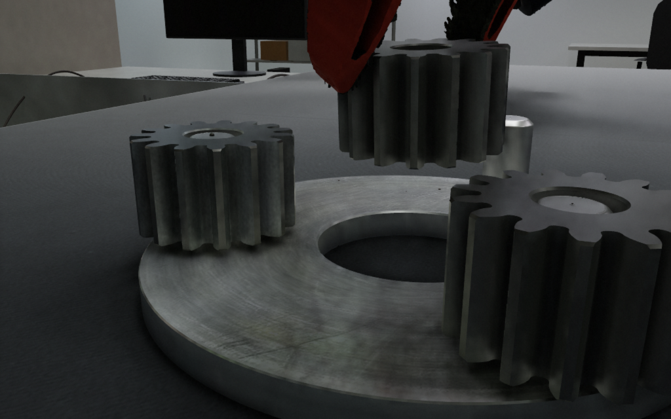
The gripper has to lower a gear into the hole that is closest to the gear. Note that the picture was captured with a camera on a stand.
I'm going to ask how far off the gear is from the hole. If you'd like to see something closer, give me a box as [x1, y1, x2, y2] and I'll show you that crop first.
[230, 0, 560, 330]
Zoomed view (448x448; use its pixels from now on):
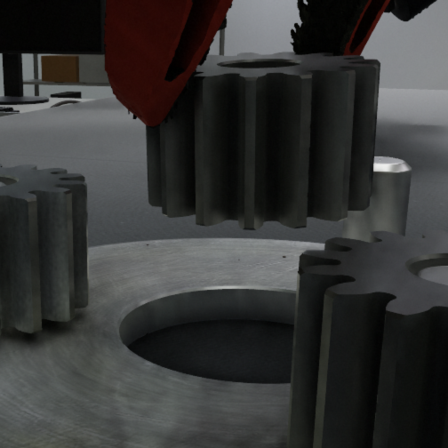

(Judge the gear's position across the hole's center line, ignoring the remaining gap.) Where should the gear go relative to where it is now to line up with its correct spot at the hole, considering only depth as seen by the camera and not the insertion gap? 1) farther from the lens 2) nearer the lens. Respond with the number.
2

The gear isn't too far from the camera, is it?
Yes, it is.

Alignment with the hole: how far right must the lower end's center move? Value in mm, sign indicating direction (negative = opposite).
0

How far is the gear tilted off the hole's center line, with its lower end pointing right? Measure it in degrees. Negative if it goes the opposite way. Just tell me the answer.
1.7

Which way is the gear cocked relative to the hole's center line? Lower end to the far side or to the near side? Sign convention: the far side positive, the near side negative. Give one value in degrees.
3.5

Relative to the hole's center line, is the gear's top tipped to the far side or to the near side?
Near side
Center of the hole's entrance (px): (250, 327)
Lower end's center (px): (258, 197)
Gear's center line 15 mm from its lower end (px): (259, 119)
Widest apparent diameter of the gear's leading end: 222 px
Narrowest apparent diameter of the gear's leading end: 58 px
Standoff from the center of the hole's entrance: 23 mm
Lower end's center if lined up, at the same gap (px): (256, 207)
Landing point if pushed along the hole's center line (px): (252, 312)
